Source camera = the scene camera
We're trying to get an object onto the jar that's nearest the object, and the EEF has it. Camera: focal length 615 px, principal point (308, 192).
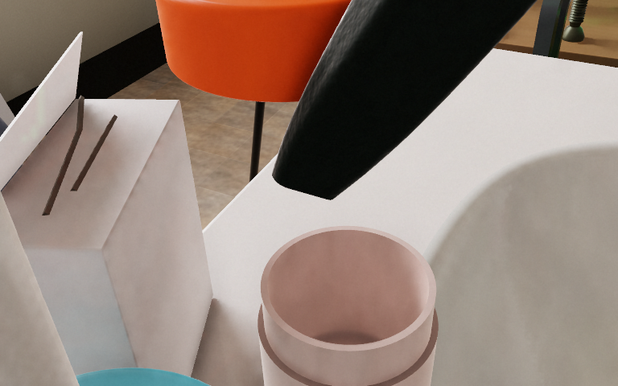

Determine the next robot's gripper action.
Shift the object 12.6 mm right. Then guide it straight on.
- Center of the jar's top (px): (347, 281)
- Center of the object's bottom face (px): (293, 45)
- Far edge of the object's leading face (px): (296, 4)
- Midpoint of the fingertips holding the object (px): (270, 98)
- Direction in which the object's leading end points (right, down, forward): [0.04, 0.81, 0.58]
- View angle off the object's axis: 68°
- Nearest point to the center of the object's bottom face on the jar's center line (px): (350, 45)
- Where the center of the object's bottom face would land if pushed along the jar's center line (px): (304, 280)
